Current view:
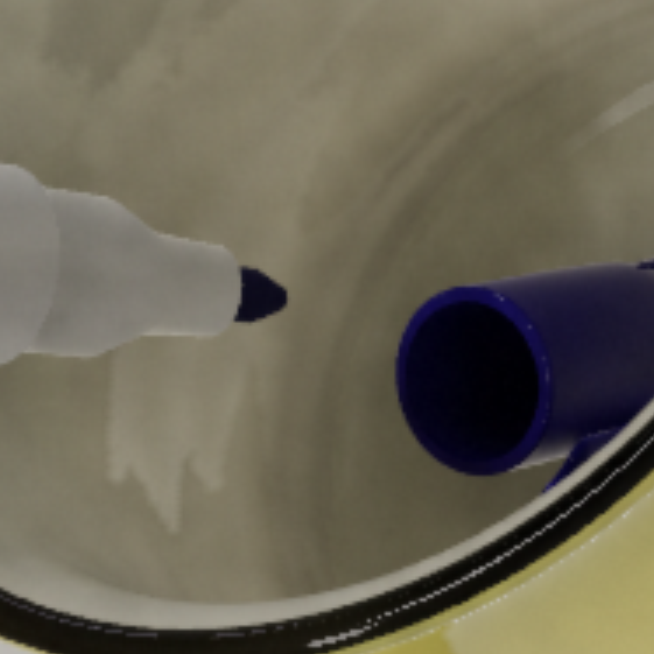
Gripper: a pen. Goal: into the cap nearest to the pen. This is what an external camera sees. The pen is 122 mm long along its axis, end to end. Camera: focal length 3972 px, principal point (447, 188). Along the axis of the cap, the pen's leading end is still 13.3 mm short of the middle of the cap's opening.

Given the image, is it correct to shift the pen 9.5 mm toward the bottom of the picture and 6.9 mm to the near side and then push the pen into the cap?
No. Swing the pen's tail end 13° toward the bottom of the picture and 10° to the near side, pivoting on its leading end. Then make that move, and slide it straight in.
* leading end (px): (283, 299)
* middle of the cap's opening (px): (471, 381)
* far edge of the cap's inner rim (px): (407, 394)
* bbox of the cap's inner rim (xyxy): [406, 301, 538, 462]
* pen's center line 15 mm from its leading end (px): (137, 281)
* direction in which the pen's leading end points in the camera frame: [0.72, 0.11, 0.68]
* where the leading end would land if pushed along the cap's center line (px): (381, 281)
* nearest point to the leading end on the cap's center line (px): (375, 403)
